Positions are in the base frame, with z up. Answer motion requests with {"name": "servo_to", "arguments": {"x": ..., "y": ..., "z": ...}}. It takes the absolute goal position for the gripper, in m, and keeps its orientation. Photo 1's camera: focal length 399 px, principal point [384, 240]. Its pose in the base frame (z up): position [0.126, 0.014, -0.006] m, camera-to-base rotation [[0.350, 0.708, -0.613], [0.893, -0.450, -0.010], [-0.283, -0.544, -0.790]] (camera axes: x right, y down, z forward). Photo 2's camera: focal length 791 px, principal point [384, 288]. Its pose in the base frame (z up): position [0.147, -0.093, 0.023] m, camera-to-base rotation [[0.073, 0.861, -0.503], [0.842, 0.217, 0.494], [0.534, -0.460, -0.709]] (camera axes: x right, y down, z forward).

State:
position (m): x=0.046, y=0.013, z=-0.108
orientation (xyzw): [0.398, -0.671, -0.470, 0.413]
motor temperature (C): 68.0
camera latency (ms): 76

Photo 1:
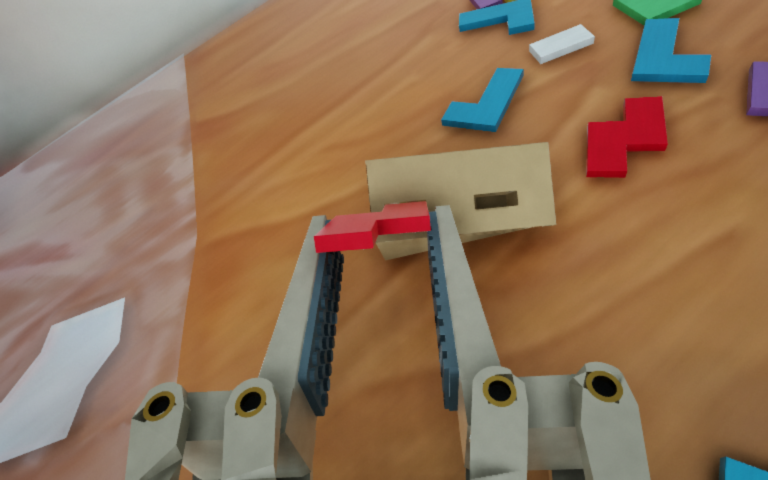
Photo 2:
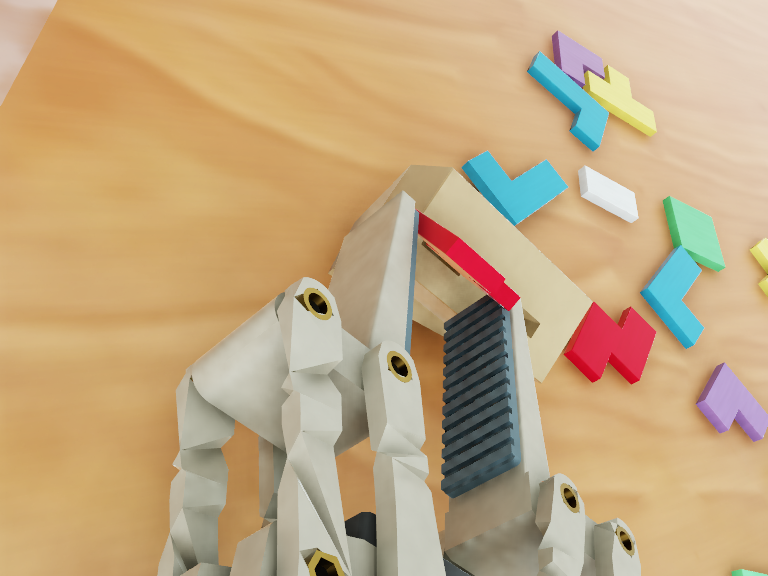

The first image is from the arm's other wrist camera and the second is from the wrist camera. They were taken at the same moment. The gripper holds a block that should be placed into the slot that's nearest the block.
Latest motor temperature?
68.0 C
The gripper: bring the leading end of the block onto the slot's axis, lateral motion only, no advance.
{"name": "servo_to", "arguments": {"x": 0.046, "y": 0.013, "z": -0.108}}
